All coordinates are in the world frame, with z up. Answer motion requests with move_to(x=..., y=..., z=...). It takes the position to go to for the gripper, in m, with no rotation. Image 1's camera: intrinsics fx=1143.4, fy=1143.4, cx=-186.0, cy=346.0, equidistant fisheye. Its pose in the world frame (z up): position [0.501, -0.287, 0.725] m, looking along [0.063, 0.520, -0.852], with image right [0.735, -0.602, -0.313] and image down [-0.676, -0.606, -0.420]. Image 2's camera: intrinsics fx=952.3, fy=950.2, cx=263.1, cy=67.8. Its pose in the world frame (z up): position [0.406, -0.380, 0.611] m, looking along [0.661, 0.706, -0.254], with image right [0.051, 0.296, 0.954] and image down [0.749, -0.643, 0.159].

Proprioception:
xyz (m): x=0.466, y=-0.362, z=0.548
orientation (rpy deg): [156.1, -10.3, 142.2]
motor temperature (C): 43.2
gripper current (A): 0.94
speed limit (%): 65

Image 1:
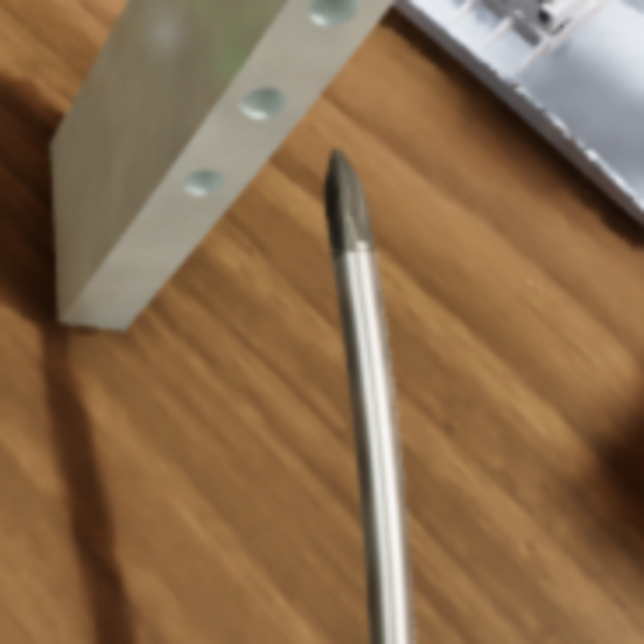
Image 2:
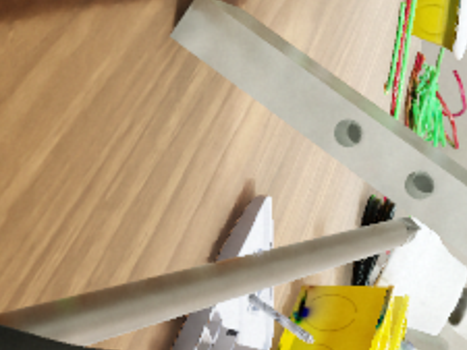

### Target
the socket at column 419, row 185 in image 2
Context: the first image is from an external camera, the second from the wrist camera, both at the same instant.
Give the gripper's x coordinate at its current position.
0.466 m
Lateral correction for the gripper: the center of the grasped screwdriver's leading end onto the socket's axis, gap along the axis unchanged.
move_to(x=0.460, y=-0.356, z=0.546)
